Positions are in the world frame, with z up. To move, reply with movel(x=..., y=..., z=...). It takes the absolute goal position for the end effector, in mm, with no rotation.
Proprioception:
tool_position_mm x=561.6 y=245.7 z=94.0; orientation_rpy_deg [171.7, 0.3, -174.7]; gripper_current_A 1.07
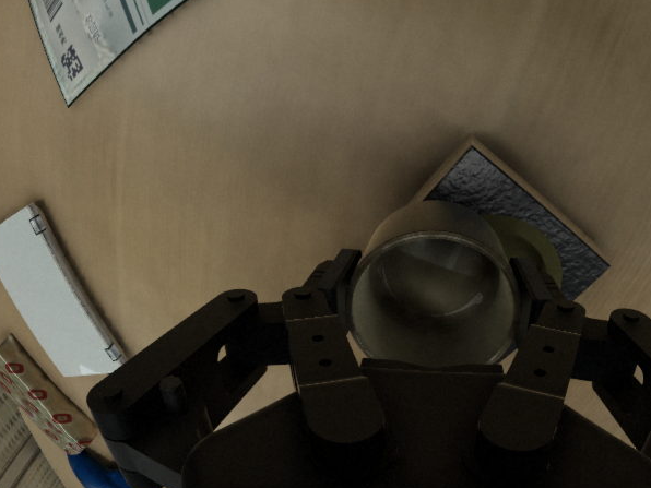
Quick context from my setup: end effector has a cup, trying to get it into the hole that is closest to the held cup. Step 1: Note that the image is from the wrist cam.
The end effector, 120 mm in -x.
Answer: movel(x=441.6, y=245.7, z=94.0)
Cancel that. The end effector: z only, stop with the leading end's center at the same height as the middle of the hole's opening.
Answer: movel(x=561.6, y=245.7, z=76.9)
